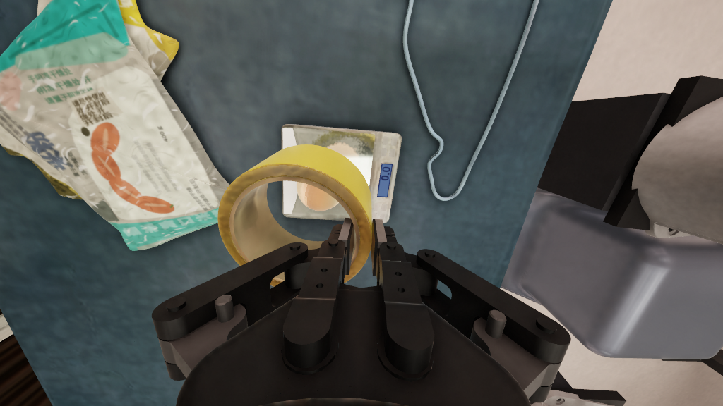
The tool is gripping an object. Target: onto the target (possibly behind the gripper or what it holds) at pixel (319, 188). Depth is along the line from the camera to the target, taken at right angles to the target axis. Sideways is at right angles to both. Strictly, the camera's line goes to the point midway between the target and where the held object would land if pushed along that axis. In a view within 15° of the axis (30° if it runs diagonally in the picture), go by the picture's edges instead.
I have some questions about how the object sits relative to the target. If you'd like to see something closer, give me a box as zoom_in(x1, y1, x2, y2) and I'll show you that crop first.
zoom_in(240, 100, 440, 300)
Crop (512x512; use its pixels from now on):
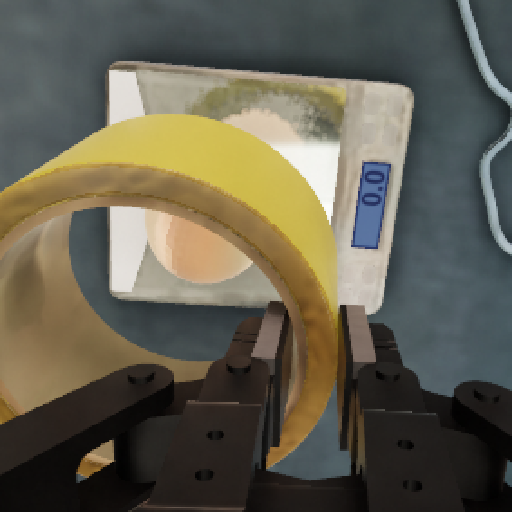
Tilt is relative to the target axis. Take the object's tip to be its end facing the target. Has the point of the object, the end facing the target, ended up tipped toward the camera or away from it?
Toward the camera
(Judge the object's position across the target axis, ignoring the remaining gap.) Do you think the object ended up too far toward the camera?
No
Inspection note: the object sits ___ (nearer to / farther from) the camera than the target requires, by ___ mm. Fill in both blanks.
Farther from, 12.2 mm
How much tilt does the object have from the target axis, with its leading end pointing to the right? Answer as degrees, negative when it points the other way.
0
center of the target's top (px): [203, 225]
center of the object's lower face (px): [187, 264]
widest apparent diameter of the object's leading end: 306 px
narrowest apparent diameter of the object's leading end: 262 px
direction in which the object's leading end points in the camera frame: [0.04, -0.44, 0.90]
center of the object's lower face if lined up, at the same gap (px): [200, 232]
